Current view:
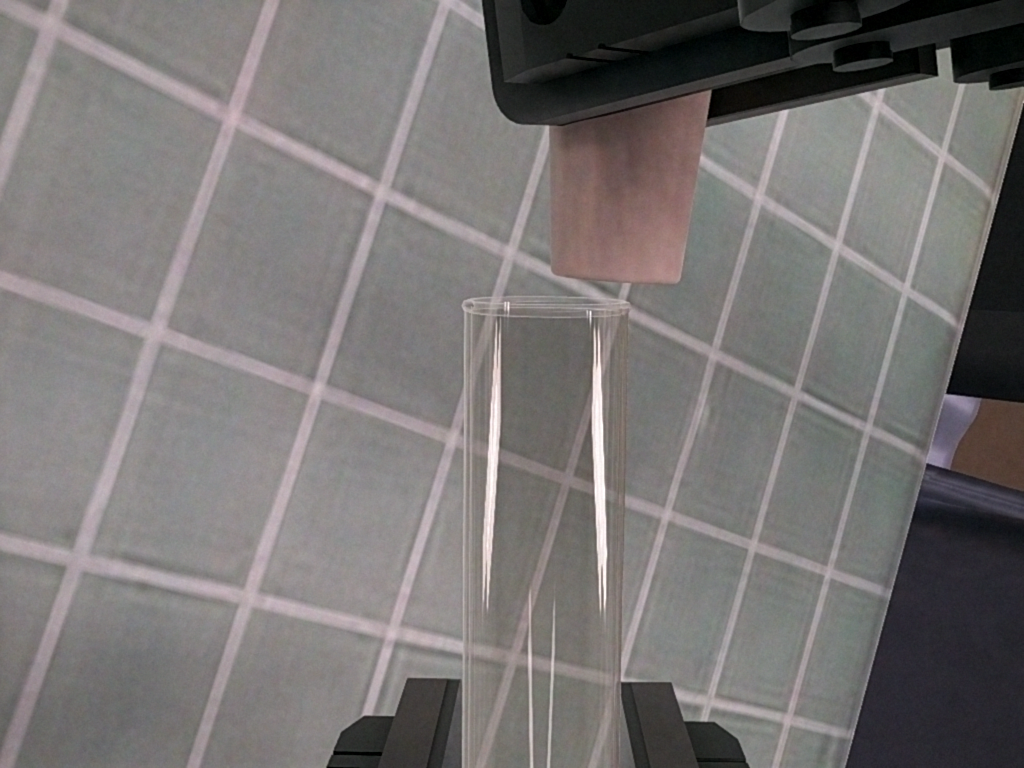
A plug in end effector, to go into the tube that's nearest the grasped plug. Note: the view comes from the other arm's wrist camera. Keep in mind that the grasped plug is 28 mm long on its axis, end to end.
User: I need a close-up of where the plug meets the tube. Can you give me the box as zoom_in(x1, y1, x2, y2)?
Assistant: zoom_in(460, 0, 930, 470)
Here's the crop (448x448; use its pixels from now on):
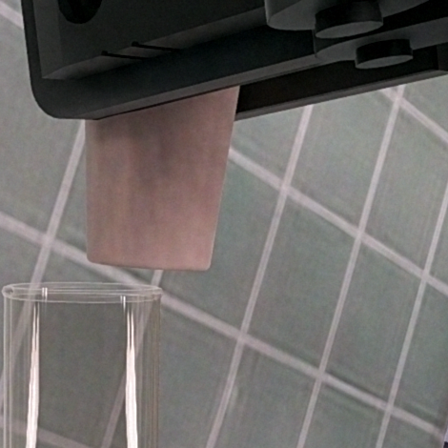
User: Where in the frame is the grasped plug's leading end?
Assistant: [147, 266]
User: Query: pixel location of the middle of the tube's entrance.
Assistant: [82, 287]
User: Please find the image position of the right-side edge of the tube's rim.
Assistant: [152, 287]
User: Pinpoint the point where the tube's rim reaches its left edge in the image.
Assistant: [13, 286]
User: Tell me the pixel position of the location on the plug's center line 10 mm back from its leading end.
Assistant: [153, 185]
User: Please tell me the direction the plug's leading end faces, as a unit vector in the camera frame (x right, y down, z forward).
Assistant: [-0.06, 0.99, 0.14]
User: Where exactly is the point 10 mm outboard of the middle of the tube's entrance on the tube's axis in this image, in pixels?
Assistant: [83, 203]
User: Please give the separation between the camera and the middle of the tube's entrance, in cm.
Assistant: 14.1 cm
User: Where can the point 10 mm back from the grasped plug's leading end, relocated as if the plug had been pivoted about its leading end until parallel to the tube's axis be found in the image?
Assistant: [149, 185]
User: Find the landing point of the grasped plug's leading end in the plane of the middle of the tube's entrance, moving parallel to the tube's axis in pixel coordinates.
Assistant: [147, 285]
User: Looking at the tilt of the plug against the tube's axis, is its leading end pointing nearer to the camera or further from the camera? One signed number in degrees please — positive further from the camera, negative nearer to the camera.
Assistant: 1.0
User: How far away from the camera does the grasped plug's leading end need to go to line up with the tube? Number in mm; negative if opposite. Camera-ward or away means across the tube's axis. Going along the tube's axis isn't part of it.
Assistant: -5.2
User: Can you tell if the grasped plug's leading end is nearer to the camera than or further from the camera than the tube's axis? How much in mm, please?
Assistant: 5.2 mm further
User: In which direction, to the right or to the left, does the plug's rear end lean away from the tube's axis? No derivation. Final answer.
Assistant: right
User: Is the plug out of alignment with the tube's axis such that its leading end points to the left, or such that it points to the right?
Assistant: left
